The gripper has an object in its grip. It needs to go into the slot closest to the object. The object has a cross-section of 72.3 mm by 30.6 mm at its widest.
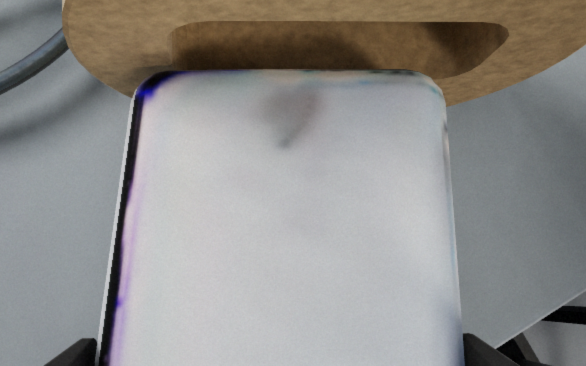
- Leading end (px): (287, 85)
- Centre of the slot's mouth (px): (334, 54)
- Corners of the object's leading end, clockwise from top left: (150, 65), (426, 62), (412, 104), (173, 105)
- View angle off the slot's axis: 67 deg
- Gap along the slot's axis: 3.6 mm
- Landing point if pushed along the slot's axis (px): (287, 71)
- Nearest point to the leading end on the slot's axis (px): (335, 69)
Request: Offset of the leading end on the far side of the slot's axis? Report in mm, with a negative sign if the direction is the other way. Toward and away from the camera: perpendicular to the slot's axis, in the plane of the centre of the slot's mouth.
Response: 8.3
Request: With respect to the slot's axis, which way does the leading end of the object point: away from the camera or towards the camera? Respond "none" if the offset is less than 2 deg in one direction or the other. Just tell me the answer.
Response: Away
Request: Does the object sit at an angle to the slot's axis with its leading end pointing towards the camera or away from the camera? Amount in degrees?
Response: Away, 8 deg
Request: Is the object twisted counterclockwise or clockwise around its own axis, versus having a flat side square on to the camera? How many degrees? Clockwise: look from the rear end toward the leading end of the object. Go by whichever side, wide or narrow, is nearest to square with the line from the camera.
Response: Counterclockwise, 4 deg
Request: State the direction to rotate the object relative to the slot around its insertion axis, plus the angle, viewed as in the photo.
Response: clockwise, 9°
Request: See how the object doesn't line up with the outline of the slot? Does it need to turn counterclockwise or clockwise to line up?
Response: clockwise
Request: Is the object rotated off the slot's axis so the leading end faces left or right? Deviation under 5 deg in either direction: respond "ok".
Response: ok
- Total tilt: 9 deg
